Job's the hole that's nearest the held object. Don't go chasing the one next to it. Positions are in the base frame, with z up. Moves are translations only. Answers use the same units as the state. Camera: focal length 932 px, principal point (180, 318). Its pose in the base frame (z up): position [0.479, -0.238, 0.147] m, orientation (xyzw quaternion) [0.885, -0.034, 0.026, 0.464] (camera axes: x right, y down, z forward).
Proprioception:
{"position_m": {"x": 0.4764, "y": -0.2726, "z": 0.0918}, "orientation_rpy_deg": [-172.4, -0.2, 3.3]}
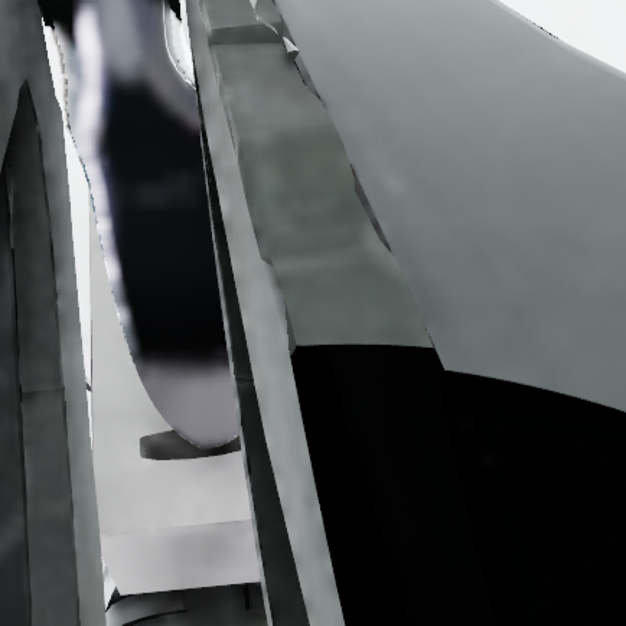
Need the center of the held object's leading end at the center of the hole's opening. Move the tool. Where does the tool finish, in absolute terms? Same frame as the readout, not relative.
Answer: {"x": 0.4740, "y": -0.2730, "z": 0.0904}
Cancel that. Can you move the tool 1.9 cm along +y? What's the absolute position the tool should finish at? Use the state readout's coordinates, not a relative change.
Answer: {"x": 0.4764, "y": -0.2536, "z": 0.0918}
